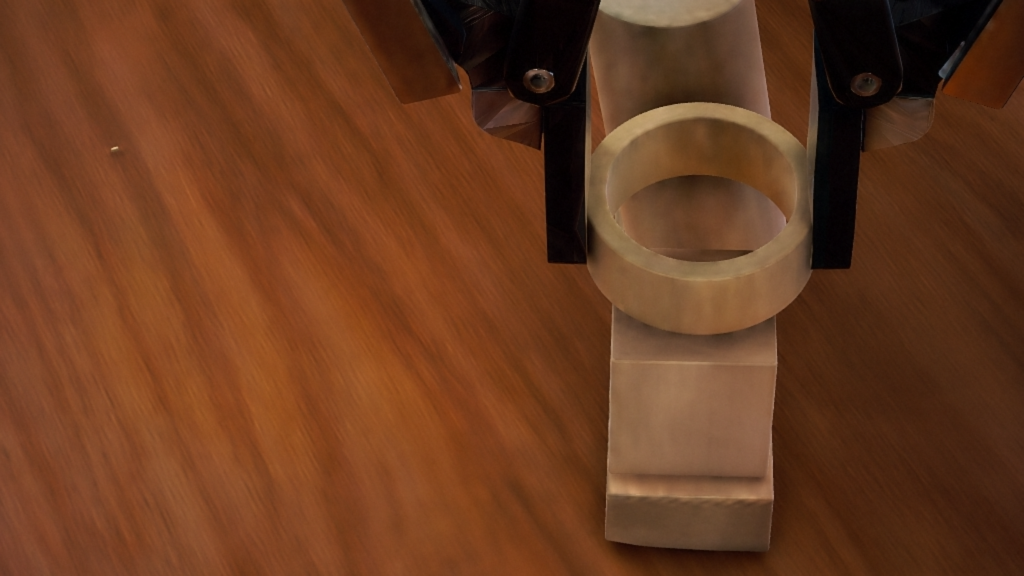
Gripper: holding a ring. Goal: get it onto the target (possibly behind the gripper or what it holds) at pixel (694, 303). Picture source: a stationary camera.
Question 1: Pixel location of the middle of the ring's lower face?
(699, 246)
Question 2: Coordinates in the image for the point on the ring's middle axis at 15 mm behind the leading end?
(701, 188)
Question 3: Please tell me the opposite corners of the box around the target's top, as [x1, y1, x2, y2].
[611, 245, 779, 363]
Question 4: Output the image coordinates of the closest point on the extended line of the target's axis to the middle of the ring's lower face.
(695, 280)
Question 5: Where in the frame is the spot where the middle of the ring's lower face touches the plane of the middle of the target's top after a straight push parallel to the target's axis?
(698, 268)
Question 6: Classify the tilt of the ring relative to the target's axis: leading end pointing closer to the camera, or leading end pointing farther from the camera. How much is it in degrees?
Farther, 7°
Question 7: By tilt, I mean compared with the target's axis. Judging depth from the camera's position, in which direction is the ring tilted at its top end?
Toward the camera's position
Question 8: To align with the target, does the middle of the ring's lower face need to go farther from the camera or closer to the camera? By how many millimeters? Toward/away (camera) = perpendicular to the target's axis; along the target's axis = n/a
Closer, 8.8 mm
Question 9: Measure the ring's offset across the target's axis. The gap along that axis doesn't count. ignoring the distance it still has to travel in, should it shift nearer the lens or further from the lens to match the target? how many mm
nearer the lens, 8.8 mm
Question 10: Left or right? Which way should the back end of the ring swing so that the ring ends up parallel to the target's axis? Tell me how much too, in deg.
Right, 1°
